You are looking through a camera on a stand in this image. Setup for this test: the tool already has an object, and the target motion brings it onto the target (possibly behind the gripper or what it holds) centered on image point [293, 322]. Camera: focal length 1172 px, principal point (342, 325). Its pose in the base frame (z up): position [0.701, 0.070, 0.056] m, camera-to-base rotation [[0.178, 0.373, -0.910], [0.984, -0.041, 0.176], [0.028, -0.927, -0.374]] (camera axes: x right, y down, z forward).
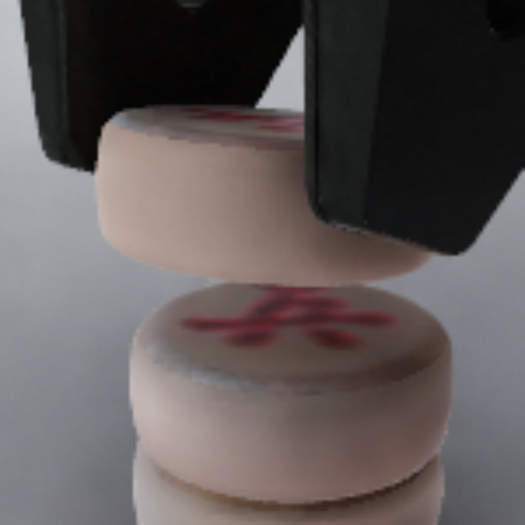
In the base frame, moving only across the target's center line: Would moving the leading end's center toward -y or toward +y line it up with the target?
+y
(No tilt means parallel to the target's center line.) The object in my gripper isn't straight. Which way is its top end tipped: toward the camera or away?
Away from the camera.
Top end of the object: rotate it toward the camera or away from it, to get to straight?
Toward
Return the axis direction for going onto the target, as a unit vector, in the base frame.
[0.00, 0.00, -1.00]
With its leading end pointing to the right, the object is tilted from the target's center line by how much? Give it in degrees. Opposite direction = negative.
-3
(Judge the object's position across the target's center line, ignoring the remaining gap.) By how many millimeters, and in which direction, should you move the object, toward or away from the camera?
2 mm away from the camera
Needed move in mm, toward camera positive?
-2 mm
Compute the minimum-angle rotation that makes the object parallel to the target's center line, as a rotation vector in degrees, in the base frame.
[4, 6, 0]
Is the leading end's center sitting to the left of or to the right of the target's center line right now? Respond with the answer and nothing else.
Left
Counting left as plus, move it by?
-2 mm
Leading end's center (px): (269, 251)
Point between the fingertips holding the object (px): (238, 204)
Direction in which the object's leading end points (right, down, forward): [-0.08, 0.96, 0.26]
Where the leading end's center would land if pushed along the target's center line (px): (269, 330)
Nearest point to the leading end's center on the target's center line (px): (294, 244)
